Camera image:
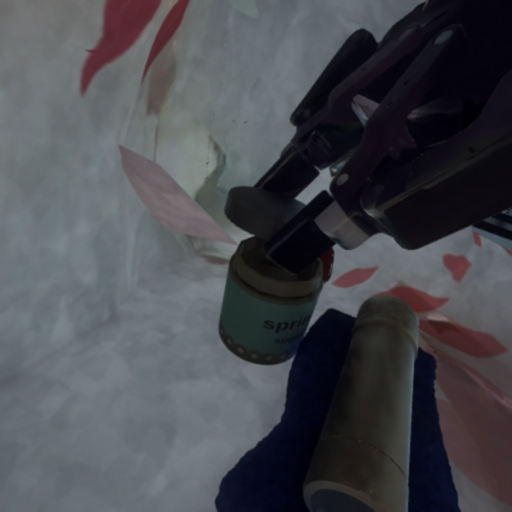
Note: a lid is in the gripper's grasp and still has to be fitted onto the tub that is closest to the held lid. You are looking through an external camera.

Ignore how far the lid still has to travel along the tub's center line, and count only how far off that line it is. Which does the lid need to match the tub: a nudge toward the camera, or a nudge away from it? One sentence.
It needs a nudge toward the camera.

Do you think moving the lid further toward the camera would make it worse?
No

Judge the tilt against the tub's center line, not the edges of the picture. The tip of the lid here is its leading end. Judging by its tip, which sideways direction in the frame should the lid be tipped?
Right

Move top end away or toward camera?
toward

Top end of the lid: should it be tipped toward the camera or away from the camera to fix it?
toward

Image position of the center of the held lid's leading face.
(269, 221)

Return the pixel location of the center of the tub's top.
(280, 256)

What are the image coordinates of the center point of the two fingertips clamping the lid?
(265, 233)

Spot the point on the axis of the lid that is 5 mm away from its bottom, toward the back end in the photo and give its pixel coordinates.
(272, 213)

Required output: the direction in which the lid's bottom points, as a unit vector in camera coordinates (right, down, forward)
[-0.28, 0.85, 0.45]

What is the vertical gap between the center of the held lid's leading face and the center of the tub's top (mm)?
7.9

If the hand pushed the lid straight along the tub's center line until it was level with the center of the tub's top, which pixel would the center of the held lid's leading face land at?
(266, 235)

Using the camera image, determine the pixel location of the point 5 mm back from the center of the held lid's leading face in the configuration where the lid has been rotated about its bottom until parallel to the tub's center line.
(272, 213)
